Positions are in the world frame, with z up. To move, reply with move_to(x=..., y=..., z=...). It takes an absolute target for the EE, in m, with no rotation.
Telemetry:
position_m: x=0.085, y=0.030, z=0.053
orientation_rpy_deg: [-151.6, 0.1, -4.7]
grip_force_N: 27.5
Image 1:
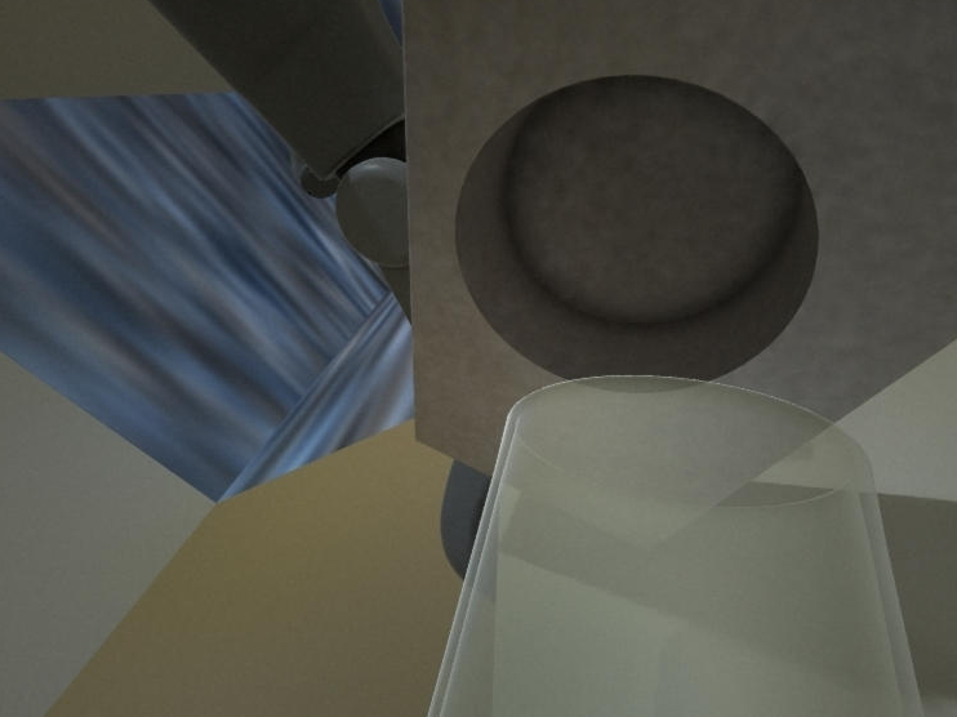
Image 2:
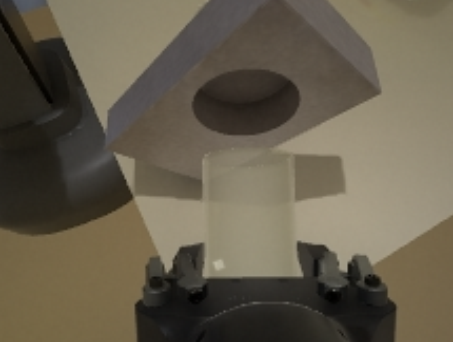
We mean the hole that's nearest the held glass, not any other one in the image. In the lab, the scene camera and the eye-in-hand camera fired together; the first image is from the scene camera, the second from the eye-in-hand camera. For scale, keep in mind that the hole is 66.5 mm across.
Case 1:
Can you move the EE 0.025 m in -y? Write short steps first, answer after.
Now at x=0.085, y=0.030, z=0.053
Move by x=0.000, y=-0.025, z=0.000
x: 0.085 + 0.000 = 0.085
y: 0.030 - 0.025 = 0.005
z: 0.053 + 0.000 = 0.053
Answer: move_to(x=0.085, y=0.005, z=0.053)
